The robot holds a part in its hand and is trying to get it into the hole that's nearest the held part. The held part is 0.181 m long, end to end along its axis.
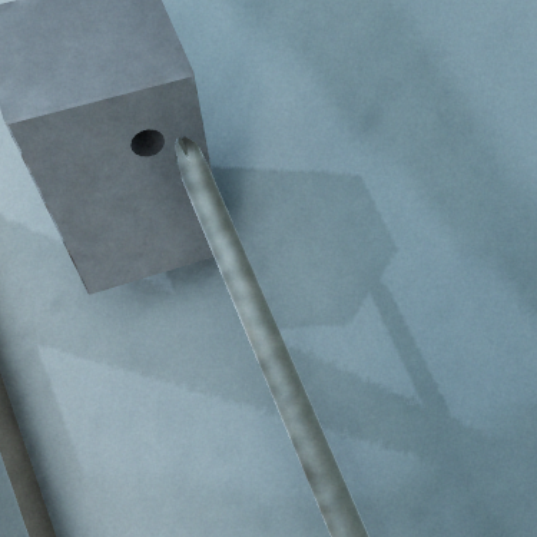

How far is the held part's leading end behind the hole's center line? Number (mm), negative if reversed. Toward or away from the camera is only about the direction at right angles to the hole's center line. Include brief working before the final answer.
Leading end at (181, 139), hole at (147, 143)
Gap along the axis ≈ 5.4 mm
Pushed straight in, it lands at (171, 117)
Its miss has a component of 16.1 px toward the viewer
Scale that way ≈ 4.32 px/mm
Offset = 16.1 / 4.32 = 3.7 mm
Final answer: -3.7
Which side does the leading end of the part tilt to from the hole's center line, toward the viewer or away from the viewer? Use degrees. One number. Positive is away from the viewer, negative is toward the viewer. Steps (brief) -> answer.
If it were straight, the part would be seen about 46° from end-on
It's seen about 47° from end-on
Its rear end leans 47 - 46 = 1° away from the viewer, so its leading end points toward the viewer
Final answer: -1
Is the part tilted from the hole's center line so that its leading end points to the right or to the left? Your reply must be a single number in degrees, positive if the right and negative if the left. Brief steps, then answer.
Leading end at (181, 139)
50 mm back along its center line: (279, 373)
If it were straight, that would be at (279, 371)
The difference has a component of 0.2 px to the right
At about 6.34 px/mm, that's 0.2 / 6.34 = 0.0 mm
Its rear end leans asin(0.0 / 50) = 0° that way
Final answer: 0
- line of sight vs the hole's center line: 45 degrees
